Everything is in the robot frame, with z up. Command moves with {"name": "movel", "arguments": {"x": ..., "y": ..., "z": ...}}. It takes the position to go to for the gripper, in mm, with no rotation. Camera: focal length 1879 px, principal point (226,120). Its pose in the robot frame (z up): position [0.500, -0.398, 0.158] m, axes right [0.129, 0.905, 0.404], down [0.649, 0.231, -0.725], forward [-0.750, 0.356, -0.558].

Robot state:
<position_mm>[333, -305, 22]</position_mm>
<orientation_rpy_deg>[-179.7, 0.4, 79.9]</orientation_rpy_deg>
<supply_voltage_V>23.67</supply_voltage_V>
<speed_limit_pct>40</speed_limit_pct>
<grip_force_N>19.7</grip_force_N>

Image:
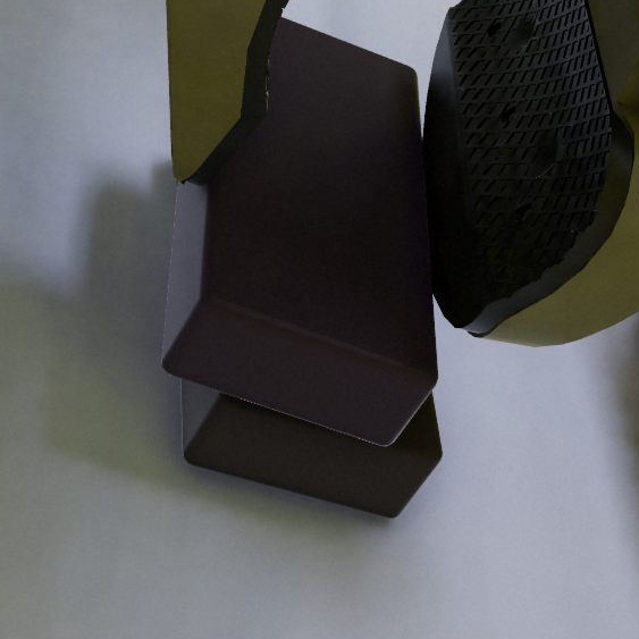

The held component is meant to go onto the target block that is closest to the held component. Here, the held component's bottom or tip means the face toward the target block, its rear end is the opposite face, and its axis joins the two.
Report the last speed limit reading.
40%
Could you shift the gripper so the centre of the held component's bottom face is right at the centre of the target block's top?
{"name": "movel", "arguments": {"x": 330, "y": -297, "z": 18}}
